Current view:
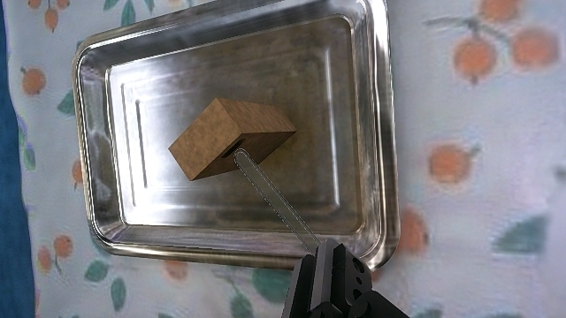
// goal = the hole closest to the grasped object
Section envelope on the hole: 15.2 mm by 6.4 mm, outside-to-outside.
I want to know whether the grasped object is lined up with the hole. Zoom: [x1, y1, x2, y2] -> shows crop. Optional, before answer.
[180, 120, 290, 230]
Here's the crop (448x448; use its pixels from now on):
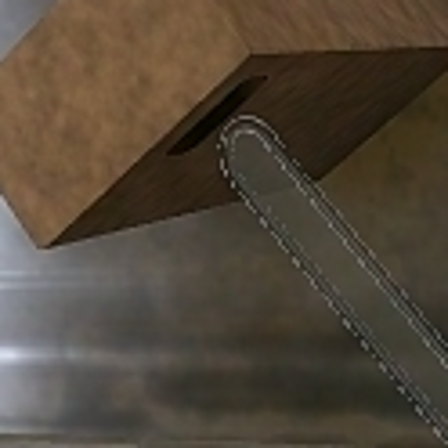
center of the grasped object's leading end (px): [226, 127]
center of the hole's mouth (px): [217, 116]
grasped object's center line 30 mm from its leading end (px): [391, 322]
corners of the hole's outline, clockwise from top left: [160, 157], [246, 77], [273, 75], [190, 152]
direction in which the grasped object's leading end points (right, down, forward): [-0.65, -0.75, 0.13]
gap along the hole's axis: 1.8 mm
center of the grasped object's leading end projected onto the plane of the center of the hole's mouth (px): [217, 115]
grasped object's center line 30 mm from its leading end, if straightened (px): [373, 336]
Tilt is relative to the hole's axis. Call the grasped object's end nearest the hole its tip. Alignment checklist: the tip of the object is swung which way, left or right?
left
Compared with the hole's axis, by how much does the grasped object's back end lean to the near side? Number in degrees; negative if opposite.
-1
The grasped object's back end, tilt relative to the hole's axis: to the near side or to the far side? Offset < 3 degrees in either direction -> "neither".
neither
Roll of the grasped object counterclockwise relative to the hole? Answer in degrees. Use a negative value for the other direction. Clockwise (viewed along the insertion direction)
+24
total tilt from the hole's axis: 5 degrees
